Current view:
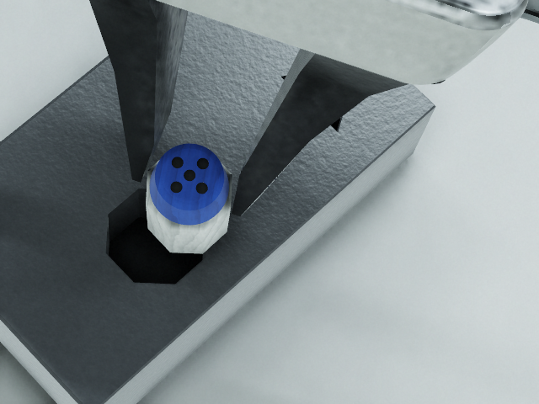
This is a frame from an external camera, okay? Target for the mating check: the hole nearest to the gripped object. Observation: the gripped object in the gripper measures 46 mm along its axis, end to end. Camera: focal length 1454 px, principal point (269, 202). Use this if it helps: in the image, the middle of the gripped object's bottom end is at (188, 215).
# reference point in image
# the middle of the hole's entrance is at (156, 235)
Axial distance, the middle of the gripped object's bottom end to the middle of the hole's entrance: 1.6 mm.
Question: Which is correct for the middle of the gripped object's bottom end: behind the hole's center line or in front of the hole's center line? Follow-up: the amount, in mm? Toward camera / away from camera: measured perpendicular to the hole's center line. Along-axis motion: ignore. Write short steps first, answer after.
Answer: Bottom at (188, 215), hole at (156, 235)
Gap along the axis ≈ 1.6 mm
Pushed straight in, it lands at (187, 217)
Its miss has a component of 20.6 px away from the viewer
Scale that way ≈ 3.36 px/mm
Offset = 20.6 / 3.36 = 6.1 mm
Final answer: 6.1 mm behind
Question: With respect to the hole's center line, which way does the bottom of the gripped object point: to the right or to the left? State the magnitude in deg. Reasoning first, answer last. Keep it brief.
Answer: Bottom at (188, 215)
30 mm back along its center line: (189, 190)
If it were straight, that would be at (192, 177)
The difference has a component of 2.2 px to the left
At about 3.83 px/mm, that's 2.2 / 3.83 = 0.6 mm
Its rear end leans asin(0.6 / 30) = 1° that way, so its bottom points to the right
Final answer: 1° right
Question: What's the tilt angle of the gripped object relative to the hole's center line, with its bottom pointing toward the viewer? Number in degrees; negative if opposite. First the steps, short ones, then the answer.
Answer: Bottom at (188, 215)
30 mm back along its center line: (189, 190)
If it were straight, that would be at (192, 177)
The difference has a component of 12.7 px toward the viewer
At about 3.57 px/mm, that's 12.7 / 3.57 = 3.6 mm
Its rear end leans asin(3.6 / 30) = 7° that way, so its bottom points away from the viewer
Final answer: -7
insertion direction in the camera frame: [-0.09, 0.34, 0.94]
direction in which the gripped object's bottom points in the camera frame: [-0.06, 0.23, 0.97]
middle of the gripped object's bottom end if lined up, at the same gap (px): (156, 234)
